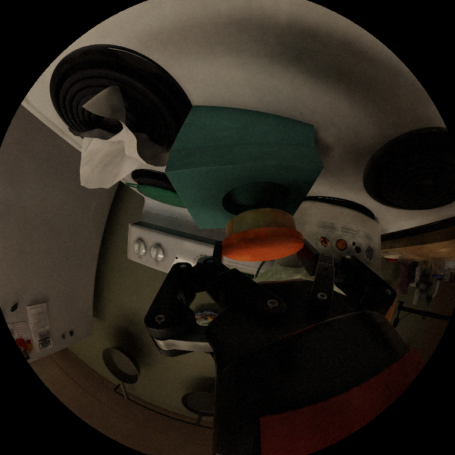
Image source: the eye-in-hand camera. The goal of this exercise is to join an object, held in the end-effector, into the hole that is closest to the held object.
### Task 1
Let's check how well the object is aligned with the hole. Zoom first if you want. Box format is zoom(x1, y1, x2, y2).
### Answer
zoom(190, 150, 310, 270)
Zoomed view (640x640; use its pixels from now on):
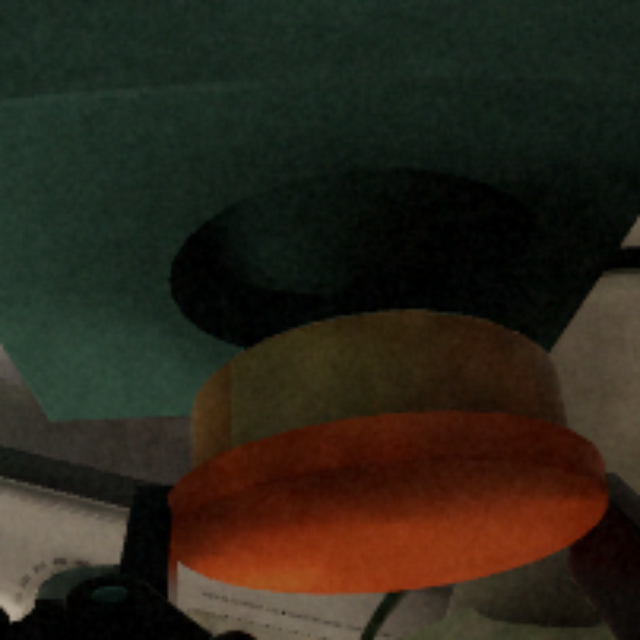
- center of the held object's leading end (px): (375,401)
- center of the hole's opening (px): (361,281)
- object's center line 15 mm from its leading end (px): (383,476)
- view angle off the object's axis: 65 deg
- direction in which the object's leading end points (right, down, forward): [-0.01, -0.90, 0.43]
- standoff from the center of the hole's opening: 20.2 mm
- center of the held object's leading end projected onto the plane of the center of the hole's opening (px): (365,305)
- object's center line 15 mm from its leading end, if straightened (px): (383,478)

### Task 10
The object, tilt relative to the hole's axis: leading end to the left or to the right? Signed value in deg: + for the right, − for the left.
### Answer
-1

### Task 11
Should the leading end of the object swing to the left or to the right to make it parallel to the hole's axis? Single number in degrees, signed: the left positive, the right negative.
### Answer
-1

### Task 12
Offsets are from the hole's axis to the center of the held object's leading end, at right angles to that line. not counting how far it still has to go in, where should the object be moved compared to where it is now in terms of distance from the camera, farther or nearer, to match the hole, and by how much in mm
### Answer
nearer, 10.0 mm

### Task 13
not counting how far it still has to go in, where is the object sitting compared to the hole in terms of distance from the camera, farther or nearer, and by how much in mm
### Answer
farther, 10.0 mm

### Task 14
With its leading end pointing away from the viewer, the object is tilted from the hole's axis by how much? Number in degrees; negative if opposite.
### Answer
4

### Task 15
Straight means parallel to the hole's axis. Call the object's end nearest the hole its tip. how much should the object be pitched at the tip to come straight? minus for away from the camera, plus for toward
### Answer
+4°
